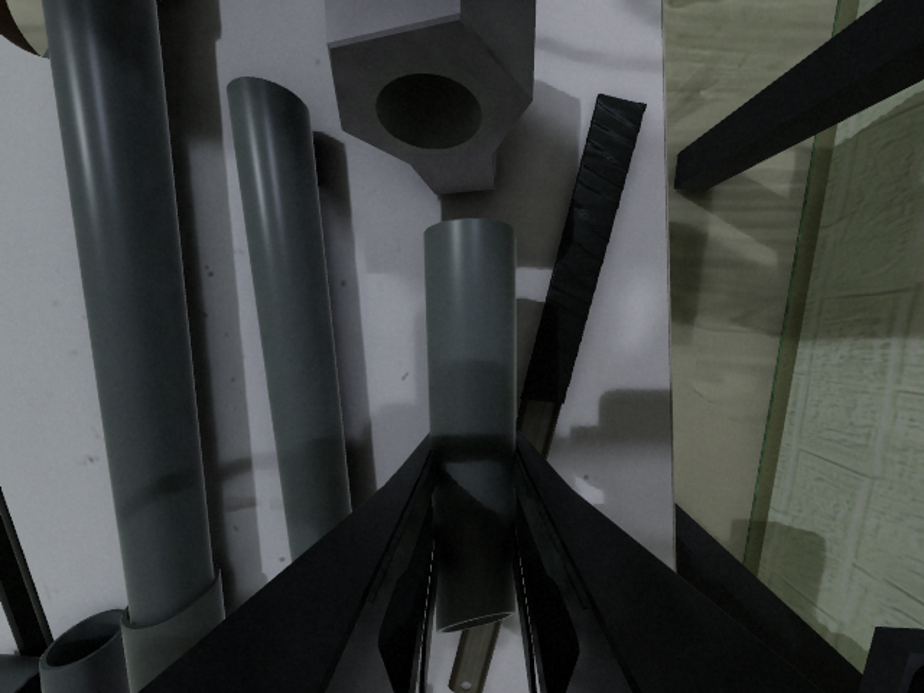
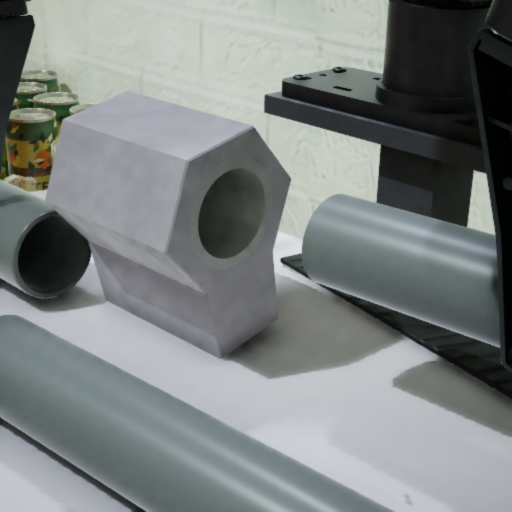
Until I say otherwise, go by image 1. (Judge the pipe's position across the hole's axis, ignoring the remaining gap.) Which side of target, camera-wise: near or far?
Far.
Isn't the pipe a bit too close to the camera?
No
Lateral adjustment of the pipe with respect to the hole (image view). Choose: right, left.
Left
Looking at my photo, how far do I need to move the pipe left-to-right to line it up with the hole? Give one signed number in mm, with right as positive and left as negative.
-11 mm
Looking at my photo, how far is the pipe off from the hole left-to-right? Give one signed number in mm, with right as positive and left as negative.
+11 mm
